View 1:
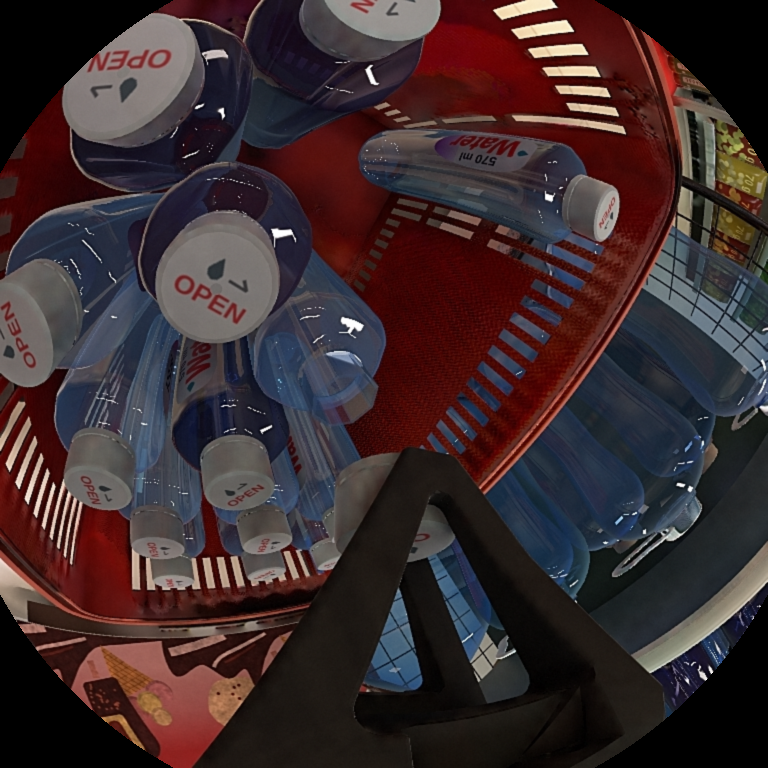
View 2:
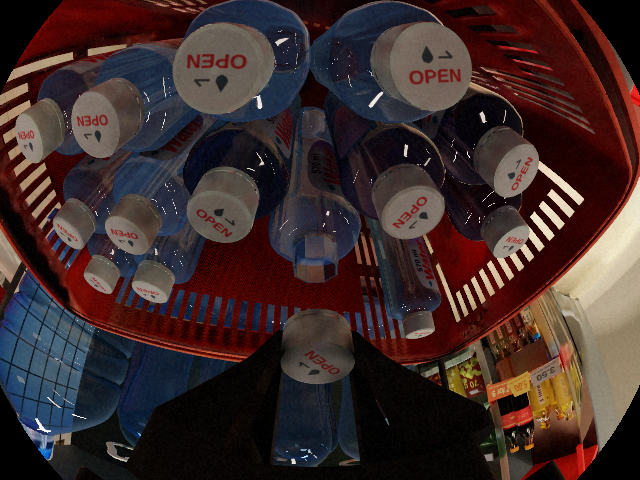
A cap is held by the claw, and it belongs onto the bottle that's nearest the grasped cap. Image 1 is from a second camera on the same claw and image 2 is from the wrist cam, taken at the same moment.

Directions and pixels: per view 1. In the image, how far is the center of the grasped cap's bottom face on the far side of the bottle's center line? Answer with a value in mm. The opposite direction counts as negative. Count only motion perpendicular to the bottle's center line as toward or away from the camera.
0.4

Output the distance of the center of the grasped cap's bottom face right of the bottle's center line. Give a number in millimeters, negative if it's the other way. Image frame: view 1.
-0.6

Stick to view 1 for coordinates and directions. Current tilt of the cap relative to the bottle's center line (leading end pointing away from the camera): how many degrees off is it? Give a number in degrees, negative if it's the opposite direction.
11

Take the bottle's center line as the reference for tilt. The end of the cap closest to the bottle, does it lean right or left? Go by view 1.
It leans right.

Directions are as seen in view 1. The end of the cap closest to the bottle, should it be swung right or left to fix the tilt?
It should be swung left.
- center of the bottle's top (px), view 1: (345, 401)
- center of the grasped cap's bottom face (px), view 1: (390, 486)
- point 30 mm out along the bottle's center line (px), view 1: (380, 465)
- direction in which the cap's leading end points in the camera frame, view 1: [-0.07, -0.61, 0.79]
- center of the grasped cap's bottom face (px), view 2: (316, 333)
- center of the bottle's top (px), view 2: (315, 270)
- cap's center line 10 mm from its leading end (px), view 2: (317, 349)
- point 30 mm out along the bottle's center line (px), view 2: (317, 319)
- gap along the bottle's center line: 37.4 mm
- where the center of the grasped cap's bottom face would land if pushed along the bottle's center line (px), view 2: (314, 270)
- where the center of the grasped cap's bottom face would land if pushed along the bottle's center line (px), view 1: (344, 402)

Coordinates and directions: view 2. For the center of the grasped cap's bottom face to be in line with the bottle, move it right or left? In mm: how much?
right, 0.6 mm
